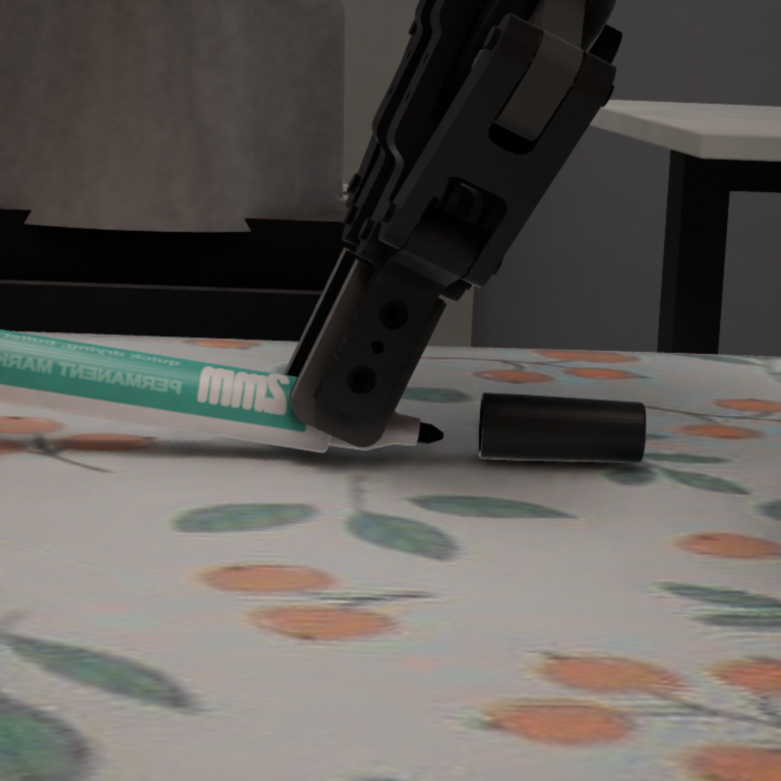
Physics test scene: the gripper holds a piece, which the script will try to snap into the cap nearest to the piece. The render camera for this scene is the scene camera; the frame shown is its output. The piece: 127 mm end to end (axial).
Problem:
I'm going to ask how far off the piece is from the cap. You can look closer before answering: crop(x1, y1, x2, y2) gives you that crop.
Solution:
crop(350, 310, 500, 460)
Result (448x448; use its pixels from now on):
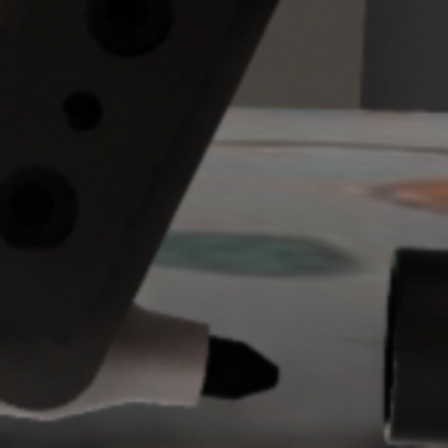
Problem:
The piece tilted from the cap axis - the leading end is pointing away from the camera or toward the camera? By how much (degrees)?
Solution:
Away, 5 deg
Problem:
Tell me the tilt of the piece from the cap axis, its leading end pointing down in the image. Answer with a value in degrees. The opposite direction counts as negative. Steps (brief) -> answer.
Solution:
Leading end at (277, 377)
10 mm back along its center line: (150, 357)
If it were straight, that would be at (147, 371)
The difference has a component of 14.8 px up in the image
At about 13.06 px/mm, that's 14.8 / 13.06 = 1.1 mm
Its back end leans asin(1.1 / 10) = 6° that way, so its leading end points down in the image
So: 6
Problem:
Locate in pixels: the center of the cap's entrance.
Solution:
(390, 346)
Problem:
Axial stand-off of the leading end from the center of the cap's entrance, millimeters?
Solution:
8.7 mm
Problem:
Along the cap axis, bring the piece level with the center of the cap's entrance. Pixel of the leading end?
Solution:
(390, 382)
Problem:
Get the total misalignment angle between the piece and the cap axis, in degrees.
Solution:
8 deg
